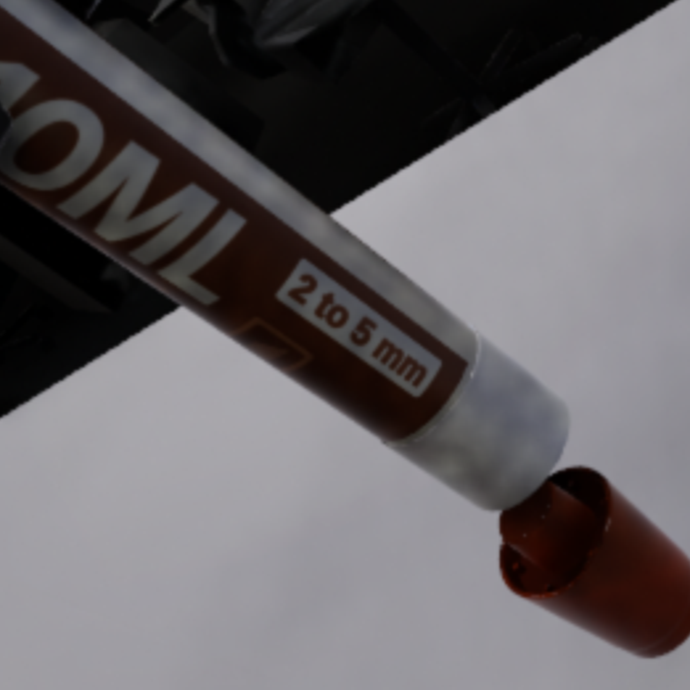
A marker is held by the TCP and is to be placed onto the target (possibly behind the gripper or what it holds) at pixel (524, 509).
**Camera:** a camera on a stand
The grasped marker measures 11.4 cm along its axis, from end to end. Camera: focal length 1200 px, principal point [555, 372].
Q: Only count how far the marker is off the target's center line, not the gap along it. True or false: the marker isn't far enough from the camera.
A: False

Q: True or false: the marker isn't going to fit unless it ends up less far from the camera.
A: True

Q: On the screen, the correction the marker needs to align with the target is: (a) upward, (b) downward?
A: (b) downward
